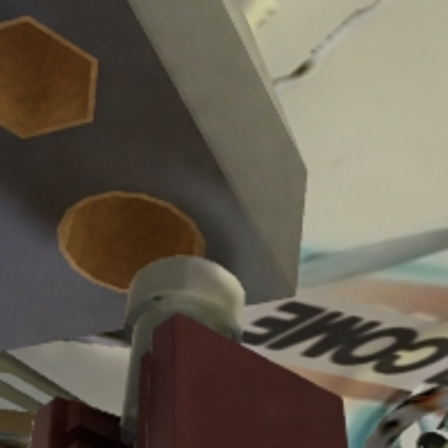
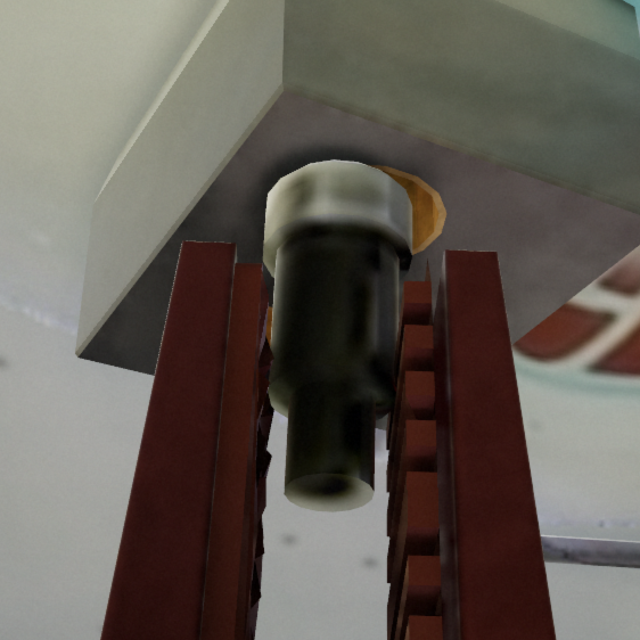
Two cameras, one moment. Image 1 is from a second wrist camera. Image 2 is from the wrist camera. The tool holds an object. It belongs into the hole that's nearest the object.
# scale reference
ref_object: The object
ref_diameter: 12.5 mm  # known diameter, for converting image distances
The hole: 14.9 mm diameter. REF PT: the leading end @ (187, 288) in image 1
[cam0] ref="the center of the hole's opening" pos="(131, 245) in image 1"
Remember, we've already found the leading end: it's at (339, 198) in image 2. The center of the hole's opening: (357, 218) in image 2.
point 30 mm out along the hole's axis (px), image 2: (361, 523)
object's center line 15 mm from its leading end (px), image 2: (334, 346)
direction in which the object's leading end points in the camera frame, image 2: [0.01, -0.81, 0.58]
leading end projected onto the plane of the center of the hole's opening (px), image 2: (339, 172)
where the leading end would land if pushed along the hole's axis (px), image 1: (190, 269)
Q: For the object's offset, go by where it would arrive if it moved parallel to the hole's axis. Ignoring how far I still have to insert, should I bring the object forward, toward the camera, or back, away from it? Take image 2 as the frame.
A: I should bring it back.
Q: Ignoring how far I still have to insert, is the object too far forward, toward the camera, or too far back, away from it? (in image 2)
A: It's too far forward.
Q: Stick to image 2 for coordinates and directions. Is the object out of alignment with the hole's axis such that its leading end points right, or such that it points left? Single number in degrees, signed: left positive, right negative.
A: -2
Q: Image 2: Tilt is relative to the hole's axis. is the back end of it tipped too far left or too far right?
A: left
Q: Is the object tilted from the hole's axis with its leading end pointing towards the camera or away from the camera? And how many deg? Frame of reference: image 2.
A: 1 degree away
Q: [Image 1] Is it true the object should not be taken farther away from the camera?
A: Yes
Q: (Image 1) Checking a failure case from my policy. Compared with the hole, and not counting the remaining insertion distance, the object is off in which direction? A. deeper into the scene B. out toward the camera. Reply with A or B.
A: A
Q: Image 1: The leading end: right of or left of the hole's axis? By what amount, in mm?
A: 6.9 mm right
